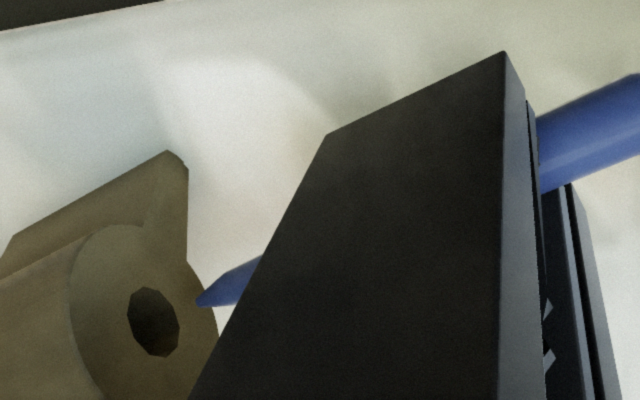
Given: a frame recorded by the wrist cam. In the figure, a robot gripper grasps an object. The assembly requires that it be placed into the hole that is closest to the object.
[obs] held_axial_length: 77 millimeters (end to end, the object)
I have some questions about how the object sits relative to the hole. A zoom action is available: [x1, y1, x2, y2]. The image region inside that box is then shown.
[80, 190, 290, 400]
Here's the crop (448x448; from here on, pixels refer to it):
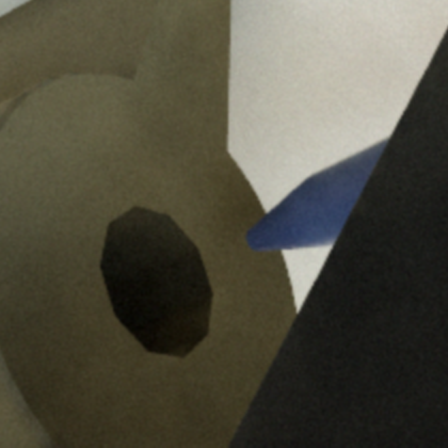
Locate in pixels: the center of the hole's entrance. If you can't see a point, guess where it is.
[159, 280]
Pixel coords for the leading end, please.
[254, 240]
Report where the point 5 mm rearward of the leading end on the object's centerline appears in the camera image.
[301, 219]
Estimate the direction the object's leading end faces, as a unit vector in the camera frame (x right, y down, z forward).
[-0.83, 0.39, 0.40]
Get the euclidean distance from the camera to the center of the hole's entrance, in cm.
10.8 cm
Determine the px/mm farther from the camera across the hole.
8.3
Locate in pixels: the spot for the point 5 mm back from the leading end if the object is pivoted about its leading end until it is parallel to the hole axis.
[303, 218]
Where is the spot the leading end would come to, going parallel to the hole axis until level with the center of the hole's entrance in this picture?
[202, 262]
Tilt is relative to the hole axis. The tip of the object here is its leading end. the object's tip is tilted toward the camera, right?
no
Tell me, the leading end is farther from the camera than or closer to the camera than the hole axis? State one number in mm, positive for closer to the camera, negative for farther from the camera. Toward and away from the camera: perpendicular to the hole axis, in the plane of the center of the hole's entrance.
-6.0
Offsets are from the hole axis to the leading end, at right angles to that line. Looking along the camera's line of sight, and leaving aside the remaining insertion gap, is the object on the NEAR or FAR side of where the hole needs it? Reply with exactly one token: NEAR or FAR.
FAR
